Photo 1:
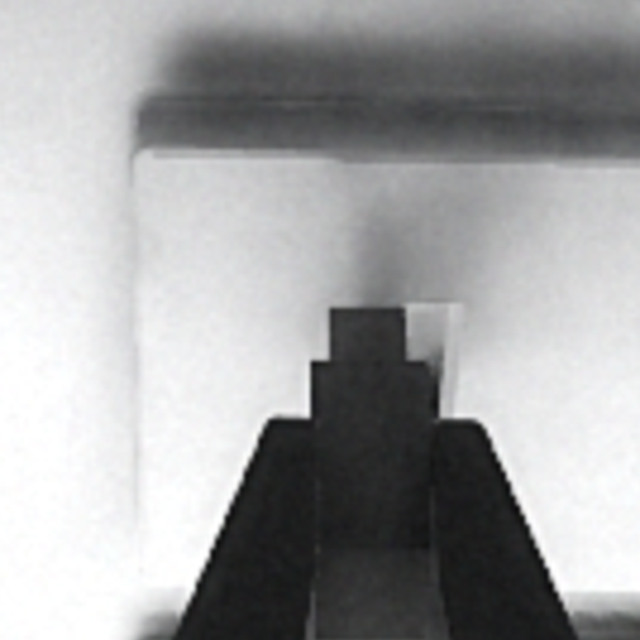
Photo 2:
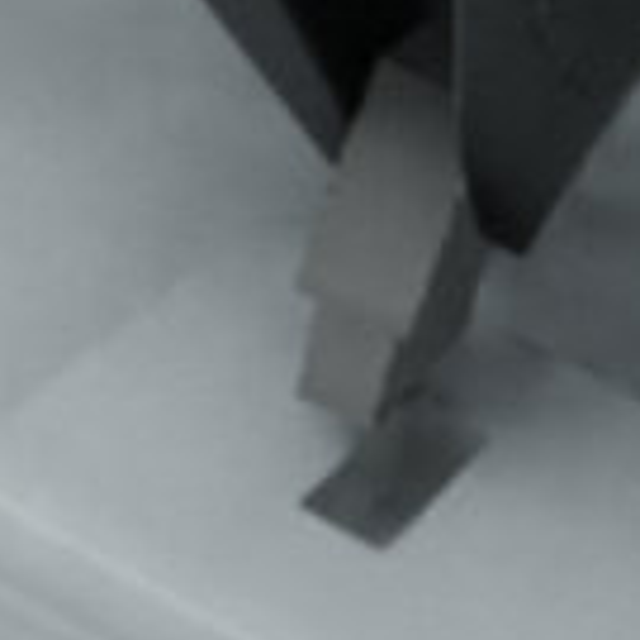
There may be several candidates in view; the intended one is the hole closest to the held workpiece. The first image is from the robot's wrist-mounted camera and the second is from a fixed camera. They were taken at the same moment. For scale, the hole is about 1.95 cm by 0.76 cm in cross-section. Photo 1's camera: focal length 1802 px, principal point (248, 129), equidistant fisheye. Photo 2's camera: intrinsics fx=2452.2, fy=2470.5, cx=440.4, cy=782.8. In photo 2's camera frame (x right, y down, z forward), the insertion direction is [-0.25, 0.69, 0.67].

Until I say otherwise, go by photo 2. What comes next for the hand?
Roll the held workpiece 2.9° clockwise, as seen from its rear end. Shift the held workpiece 3.5 mm right and 5.3 mm toward the camera. Then push it straight in.

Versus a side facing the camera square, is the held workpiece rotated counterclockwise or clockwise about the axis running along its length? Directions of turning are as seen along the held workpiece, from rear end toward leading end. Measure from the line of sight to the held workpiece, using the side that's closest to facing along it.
clockwise

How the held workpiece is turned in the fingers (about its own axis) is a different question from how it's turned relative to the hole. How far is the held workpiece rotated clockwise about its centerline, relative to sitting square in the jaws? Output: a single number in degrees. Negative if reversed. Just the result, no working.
-2.0
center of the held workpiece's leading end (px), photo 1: (365, 394)
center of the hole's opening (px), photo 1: (415, 391)
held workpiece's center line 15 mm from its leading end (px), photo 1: (369, 505)
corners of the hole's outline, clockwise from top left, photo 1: (380, 302), (465, 304), (447, 475), (368, 474)
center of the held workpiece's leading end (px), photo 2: (384, 360)
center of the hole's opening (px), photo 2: (399, 469)
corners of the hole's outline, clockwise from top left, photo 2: (296, 503), (414, 393), (495, 436), (382, 550)
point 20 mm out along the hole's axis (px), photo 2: (466, 251)
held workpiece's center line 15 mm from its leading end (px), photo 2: (428, 192)
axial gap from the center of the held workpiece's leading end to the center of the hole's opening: 5.6 mm
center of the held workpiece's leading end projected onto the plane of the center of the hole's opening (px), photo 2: (367, 418)
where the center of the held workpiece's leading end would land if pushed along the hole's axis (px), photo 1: (363, 356)

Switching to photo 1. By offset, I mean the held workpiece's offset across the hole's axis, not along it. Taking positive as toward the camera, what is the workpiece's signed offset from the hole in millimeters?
+4.5 mm

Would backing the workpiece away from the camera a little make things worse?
No

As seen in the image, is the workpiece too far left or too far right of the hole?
Too far left
